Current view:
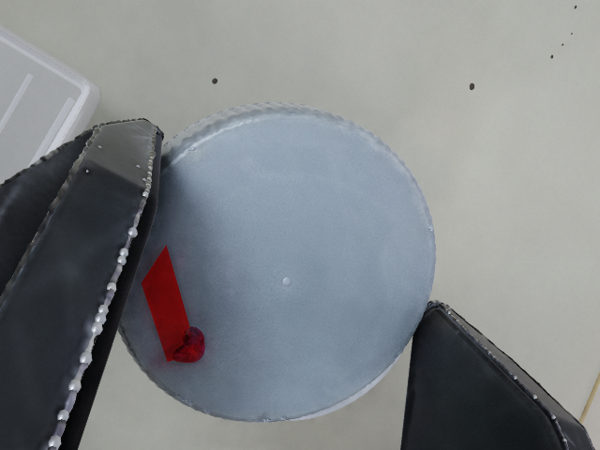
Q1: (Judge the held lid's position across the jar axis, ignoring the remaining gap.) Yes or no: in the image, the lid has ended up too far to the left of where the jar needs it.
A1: Yes
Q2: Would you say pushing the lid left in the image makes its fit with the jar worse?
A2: Yes
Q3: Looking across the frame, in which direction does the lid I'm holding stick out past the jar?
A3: To the left.
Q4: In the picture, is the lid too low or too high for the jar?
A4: It's too high in the picture.
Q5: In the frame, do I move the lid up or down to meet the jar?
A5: down
